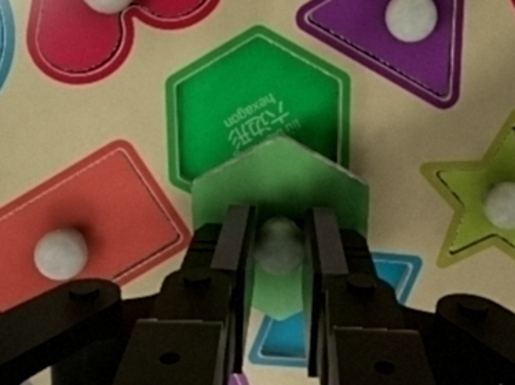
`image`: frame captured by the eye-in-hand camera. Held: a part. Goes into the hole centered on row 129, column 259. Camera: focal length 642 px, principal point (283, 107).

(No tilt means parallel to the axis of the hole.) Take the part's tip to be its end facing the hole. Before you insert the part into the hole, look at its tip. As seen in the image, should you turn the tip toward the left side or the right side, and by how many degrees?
The left side, 7 degrees
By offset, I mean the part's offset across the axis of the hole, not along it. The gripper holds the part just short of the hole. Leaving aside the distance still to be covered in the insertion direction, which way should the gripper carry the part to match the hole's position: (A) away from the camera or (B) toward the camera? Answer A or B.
B
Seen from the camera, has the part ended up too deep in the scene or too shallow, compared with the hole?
Too deep
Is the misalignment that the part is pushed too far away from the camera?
Yes
